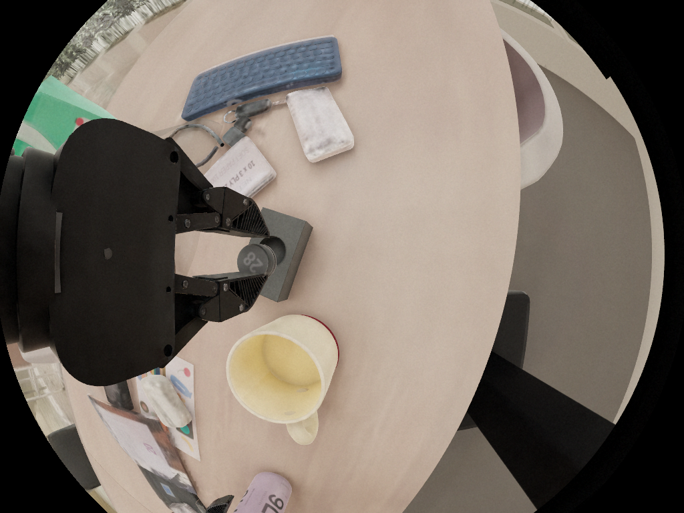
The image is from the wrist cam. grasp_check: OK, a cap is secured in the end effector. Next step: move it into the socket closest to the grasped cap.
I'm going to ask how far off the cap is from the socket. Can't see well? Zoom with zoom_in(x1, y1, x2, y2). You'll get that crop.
zoom_in(230, 210, 330, 310)
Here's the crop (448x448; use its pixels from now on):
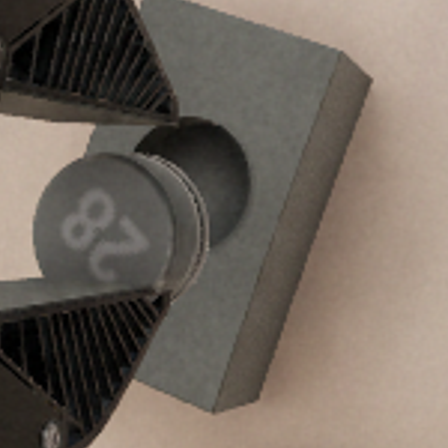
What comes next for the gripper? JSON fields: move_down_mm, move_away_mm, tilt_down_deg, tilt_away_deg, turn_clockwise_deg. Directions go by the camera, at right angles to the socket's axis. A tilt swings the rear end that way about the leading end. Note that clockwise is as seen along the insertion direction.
{"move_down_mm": -12.0, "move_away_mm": 9.4, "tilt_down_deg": -4, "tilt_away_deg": 2, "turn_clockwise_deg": 0}
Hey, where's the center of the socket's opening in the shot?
(185, 185)
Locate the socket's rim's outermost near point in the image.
(248, 197)
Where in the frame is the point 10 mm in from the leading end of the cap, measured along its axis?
(116, 234)
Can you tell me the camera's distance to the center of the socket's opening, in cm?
25.3 cm
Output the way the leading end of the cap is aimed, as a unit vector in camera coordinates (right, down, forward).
[0.07, 0.00, 1.00]
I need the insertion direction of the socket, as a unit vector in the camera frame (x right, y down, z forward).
[0.09, 0.08, 0.99]
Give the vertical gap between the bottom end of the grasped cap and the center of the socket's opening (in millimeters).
42.0
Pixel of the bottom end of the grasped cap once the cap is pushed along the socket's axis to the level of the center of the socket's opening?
(211, 242)
